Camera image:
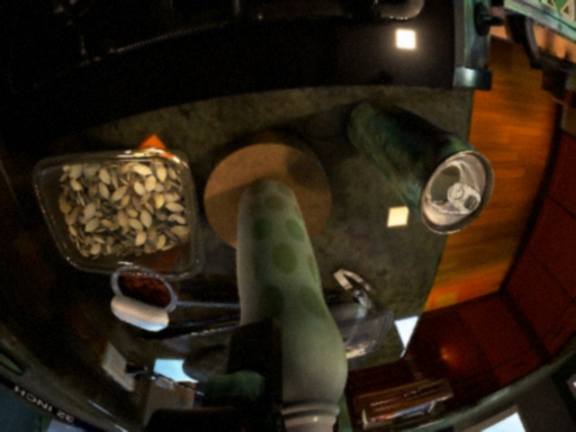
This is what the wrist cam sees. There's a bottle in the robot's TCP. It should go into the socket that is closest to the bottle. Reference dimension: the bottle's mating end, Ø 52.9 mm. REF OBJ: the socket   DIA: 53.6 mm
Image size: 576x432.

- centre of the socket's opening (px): [268, 206]
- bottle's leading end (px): [267, 205]
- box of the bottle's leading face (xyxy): [239, 179, 296, 229]
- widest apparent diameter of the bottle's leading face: 57 px
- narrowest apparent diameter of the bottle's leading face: 50 px
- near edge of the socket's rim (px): [267, 179]
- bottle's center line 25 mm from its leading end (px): [269, 219]
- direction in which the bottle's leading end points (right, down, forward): [-0.13, -0.51, 0.85]
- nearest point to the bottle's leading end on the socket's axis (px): [268, 208]
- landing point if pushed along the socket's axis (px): [267, 203]

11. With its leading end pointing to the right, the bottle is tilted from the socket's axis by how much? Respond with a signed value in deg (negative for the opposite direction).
-3

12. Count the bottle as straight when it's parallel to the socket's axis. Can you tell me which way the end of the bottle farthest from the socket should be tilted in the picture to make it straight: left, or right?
Left

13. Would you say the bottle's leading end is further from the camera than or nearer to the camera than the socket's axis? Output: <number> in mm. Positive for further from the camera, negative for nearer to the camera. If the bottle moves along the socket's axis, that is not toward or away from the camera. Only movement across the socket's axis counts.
-3.2

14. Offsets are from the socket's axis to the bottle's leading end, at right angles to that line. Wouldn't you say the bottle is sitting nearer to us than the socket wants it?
Yes

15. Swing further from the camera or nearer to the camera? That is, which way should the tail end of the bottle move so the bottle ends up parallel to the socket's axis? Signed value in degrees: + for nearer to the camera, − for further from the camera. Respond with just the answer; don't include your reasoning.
-1
